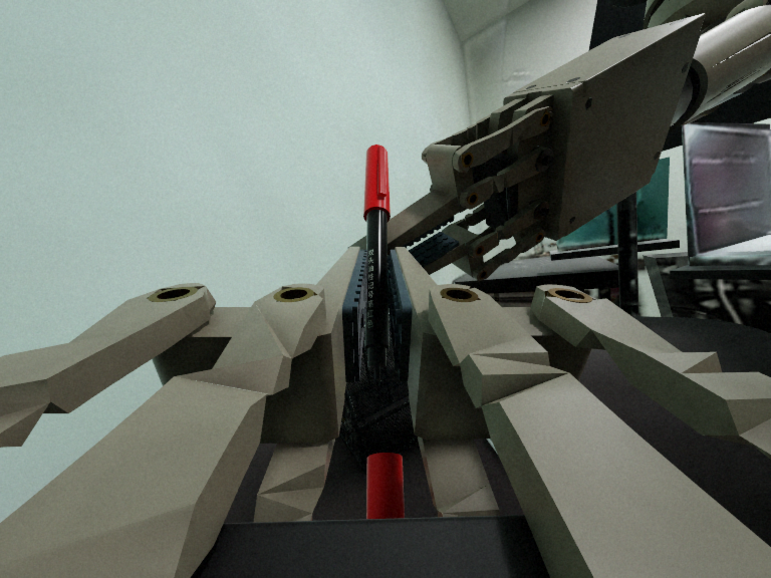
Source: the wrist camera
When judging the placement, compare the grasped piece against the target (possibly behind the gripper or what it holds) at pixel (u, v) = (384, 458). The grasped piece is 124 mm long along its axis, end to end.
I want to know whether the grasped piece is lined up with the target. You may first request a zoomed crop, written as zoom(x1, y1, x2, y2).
zoom(220, 290, 450, 520)
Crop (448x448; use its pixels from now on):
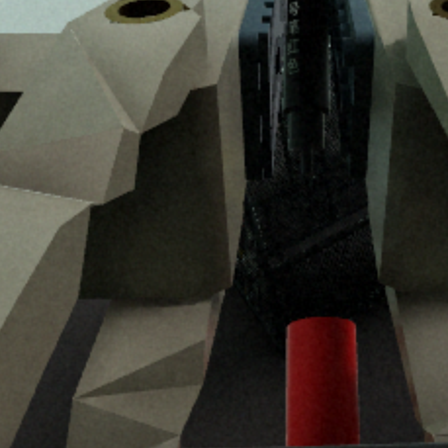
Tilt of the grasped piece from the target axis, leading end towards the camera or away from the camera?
away
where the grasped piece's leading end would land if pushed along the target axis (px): (305, 332)
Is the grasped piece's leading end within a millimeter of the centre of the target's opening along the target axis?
no
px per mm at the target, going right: 7.2
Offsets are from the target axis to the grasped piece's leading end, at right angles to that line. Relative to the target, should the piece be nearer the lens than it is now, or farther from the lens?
Nearer
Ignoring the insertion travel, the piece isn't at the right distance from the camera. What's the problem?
It's too far from the camera.
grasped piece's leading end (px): (306, 176)
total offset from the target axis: 2.9 mm
